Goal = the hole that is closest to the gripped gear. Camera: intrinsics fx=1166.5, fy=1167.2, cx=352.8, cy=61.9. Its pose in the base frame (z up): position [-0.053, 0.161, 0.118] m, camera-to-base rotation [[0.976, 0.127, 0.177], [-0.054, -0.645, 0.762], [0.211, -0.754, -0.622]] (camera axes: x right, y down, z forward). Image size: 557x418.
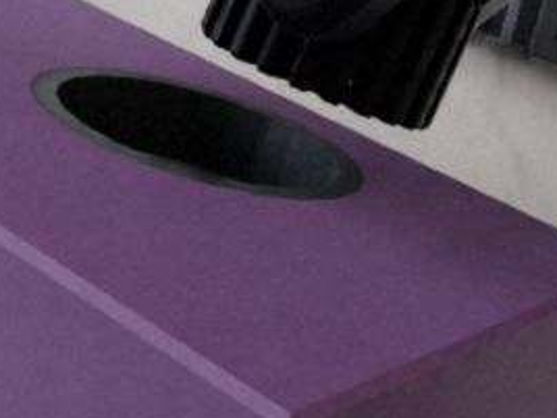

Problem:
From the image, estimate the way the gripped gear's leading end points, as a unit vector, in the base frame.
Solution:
[-0.26, -0.49, -0.83]

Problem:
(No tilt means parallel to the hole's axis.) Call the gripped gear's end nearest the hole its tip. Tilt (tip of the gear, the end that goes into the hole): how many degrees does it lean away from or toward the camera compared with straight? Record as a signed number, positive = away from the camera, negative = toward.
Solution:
-4°

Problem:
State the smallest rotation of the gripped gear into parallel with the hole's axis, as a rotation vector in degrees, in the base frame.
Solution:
[3, -6, 2]

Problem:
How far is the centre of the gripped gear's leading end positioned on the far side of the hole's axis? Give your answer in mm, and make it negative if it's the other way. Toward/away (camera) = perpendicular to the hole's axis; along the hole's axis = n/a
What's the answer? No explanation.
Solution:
3.0

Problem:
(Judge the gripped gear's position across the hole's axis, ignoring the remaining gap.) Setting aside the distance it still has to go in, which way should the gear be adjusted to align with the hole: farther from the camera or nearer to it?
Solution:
Nearer

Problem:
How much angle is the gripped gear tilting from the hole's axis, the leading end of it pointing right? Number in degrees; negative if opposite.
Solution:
-6

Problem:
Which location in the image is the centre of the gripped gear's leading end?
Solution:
(314, 78)

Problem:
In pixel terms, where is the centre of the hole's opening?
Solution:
(201, 127)

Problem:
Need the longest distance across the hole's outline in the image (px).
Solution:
295 px

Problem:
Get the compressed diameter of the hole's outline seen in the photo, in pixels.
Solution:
77 px

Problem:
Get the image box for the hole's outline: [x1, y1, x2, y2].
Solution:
[56, 75, 340, 188]

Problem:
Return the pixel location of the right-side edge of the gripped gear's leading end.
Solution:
(428, 128)

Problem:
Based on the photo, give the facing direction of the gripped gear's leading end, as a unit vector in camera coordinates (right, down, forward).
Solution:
[-0.40, 0.91, 0.10]

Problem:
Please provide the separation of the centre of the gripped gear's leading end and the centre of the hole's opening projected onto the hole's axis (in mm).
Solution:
6.4 mm

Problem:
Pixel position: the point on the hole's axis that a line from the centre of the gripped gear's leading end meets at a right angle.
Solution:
(223, 57)

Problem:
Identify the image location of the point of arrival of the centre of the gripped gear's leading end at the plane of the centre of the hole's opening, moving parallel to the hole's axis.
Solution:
(292, 146)

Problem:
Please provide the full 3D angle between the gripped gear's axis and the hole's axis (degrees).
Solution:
7 degrees
